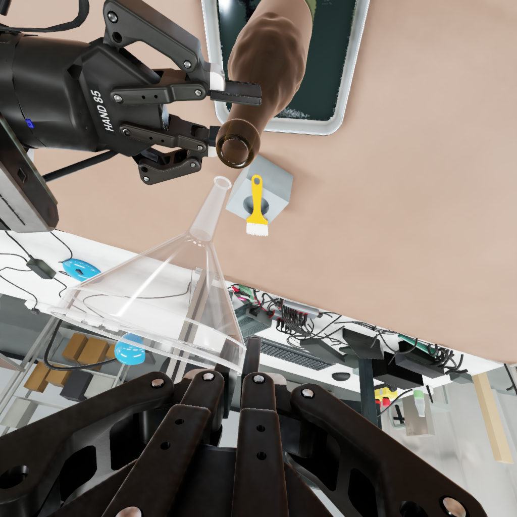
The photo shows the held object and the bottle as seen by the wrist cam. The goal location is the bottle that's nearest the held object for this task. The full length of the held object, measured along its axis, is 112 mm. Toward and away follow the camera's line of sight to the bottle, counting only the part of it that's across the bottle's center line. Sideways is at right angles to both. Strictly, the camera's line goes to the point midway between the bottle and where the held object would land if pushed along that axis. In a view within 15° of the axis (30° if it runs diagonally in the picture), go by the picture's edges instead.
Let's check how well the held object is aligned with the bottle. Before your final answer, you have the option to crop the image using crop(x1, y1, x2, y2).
crop(130, 100, 280, 250)
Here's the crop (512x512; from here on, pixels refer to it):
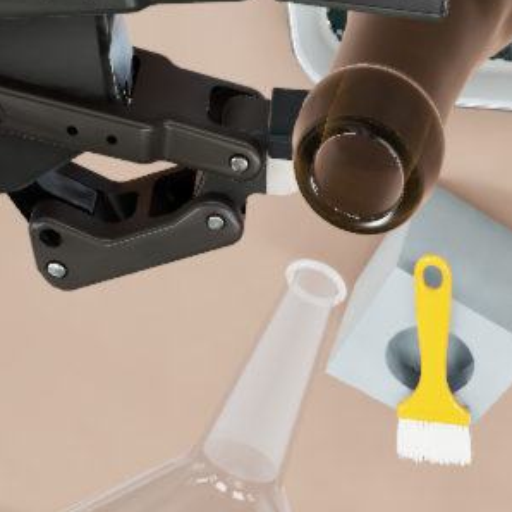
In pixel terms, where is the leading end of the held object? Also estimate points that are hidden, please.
[317, 280]
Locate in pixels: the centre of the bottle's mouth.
[357, 179]
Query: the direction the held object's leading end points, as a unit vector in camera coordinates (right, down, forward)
[0.27, -0.86, 0.42]
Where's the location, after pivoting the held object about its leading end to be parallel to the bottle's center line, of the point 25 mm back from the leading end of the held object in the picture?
[284, 366]
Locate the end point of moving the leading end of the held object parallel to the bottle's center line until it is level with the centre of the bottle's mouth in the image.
[352, 189]
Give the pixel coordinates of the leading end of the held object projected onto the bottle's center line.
[322, 269]
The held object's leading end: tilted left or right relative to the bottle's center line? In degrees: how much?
2° right
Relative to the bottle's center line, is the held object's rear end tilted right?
no
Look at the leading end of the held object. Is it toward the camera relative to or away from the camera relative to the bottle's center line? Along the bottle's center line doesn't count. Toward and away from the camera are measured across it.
away
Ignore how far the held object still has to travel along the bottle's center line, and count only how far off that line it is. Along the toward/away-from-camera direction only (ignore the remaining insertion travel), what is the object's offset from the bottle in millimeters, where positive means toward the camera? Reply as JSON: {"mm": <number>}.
{"mm": -3.0}
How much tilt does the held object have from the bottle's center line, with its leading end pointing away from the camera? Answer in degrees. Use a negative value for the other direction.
-13
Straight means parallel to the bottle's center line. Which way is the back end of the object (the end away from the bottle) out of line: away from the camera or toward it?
Away from the camera
